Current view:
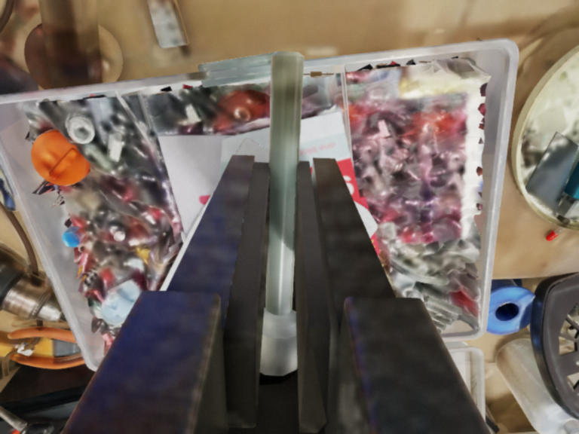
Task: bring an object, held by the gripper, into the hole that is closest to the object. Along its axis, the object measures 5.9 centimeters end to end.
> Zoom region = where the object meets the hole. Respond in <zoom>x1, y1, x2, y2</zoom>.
<zoom>120, 134, 420, 434</zoom>
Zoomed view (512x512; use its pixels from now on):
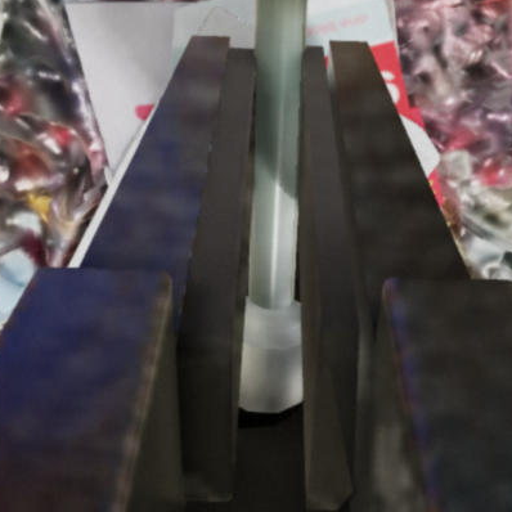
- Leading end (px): (263,391)
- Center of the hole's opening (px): (256,387)
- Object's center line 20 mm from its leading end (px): (273,241)
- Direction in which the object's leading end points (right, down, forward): [-0.07, 0.94, 0.34]
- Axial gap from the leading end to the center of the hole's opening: 6.0 mm
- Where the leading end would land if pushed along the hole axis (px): (268,428)
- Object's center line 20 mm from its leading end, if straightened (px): (244,251)
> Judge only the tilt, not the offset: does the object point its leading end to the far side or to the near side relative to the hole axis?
Near side
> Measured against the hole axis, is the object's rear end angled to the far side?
Yes
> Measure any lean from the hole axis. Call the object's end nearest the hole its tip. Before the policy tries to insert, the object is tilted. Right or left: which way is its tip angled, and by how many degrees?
Left, 9 degrees
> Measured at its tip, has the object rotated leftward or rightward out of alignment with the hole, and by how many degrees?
Leftward, 9°
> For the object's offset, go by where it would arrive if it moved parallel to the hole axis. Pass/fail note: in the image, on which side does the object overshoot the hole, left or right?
Right
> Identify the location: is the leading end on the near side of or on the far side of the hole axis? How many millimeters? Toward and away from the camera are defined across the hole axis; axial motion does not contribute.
7.0 mm to the near side
